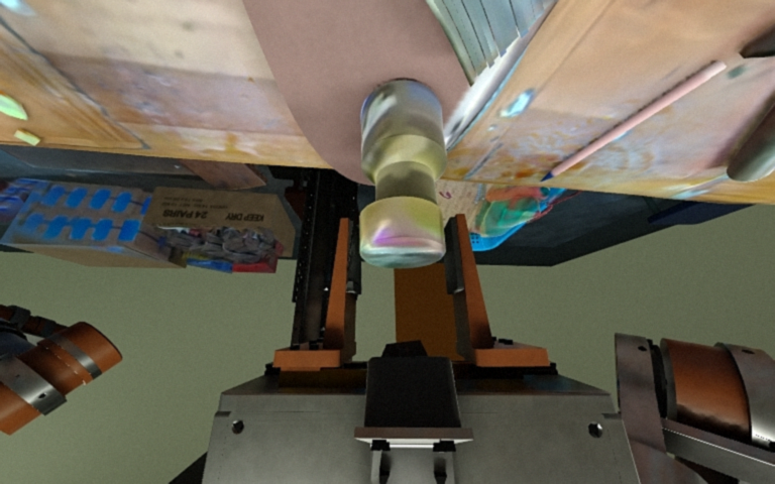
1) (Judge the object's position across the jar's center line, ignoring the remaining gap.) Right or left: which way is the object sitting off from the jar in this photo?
left
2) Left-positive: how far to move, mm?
-3.6 mm
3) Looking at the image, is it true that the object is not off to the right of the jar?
Yes
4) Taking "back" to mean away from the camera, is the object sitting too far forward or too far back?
too far forward
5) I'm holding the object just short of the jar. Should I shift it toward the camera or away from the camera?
I should shift it away from the camera.
